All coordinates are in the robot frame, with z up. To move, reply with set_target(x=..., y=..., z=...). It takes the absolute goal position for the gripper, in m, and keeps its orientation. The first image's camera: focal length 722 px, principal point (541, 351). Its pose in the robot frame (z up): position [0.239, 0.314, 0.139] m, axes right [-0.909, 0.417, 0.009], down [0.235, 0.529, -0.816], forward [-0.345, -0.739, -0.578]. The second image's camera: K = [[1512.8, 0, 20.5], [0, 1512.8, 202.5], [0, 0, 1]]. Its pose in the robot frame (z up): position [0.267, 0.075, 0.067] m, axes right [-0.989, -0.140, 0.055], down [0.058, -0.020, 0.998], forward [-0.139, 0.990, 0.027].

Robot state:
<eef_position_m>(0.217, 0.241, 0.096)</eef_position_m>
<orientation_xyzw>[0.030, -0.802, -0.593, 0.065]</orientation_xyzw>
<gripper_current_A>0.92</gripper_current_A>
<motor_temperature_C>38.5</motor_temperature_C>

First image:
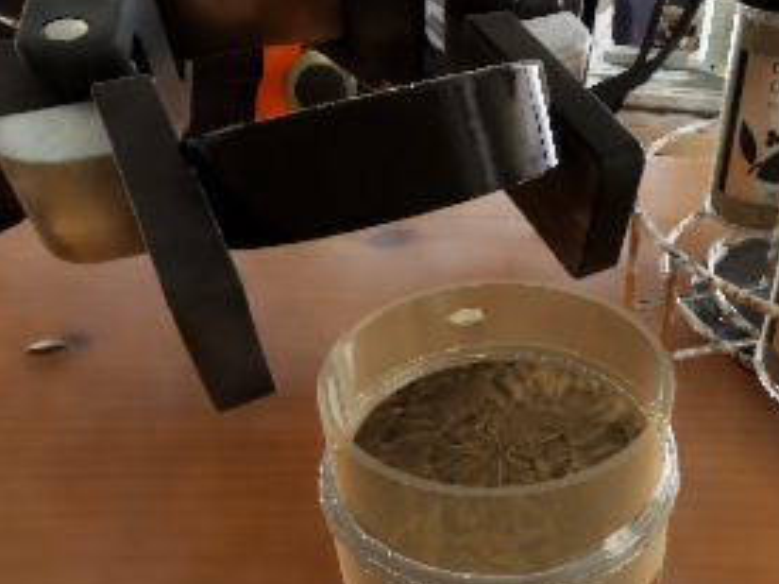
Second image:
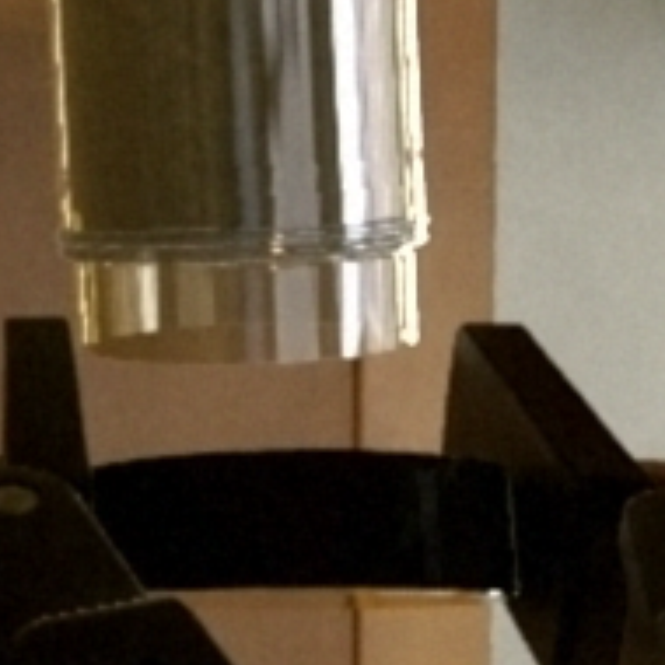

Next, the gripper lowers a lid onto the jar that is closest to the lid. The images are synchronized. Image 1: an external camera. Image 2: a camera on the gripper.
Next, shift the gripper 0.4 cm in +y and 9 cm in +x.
set_target(x=0.307, y=0.245, z=0.096)
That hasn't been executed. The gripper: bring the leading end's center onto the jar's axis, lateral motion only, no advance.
set_target(x=0.213, y=0.267, z=0.096)
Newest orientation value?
[0.030, -0.802, -0.593, 0.065]
